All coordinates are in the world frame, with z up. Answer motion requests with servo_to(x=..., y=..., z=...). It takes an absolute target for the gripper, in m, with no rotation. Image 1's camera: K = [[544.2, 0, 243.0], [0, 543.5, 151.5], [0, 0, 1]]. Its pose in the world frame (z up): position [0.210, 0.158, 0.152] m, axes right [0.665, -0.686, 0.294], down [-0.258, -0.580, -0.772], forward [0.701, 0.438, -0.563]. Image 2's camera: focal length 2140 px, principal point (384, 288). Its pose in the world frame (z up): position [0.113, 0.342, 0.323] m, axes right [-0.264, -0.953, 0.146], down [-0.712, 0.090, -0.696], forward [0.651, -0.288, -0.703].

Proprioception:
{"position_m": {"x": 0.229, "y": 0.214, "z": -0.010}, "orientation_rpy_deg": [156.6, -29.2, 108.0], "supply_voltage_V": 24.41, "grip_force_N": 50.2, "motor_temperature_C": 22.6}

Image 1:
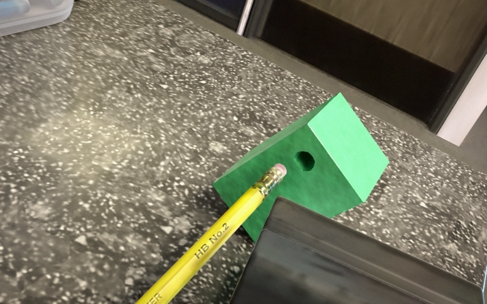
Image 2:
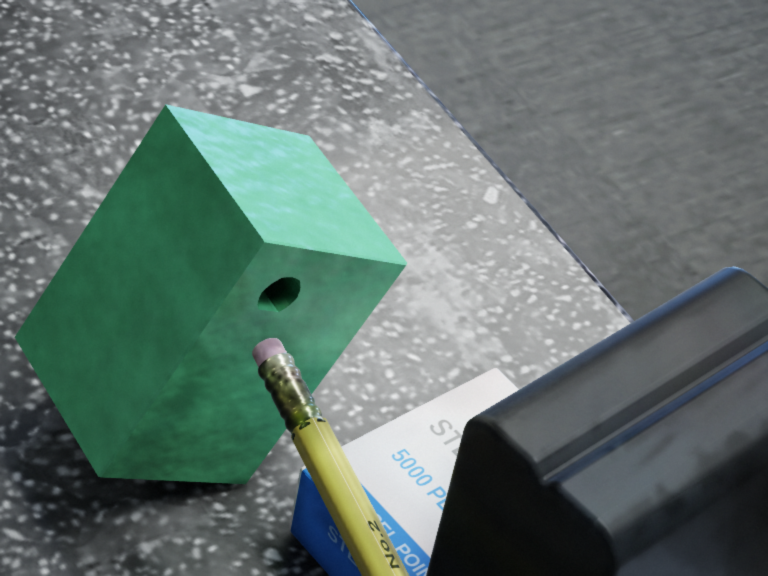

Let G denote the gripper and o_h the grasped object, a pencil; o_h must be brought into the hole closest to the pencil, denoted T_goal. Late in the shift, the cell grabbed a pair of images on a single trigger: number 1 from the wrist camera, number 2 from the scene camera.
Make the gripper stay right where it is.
servo_to(x=0.229, y=0.214, z=-0.010)
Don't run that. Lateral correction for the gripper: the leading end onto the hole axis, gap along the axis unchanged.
servo_to(x=0.231, y=0.208, z=-0.005)
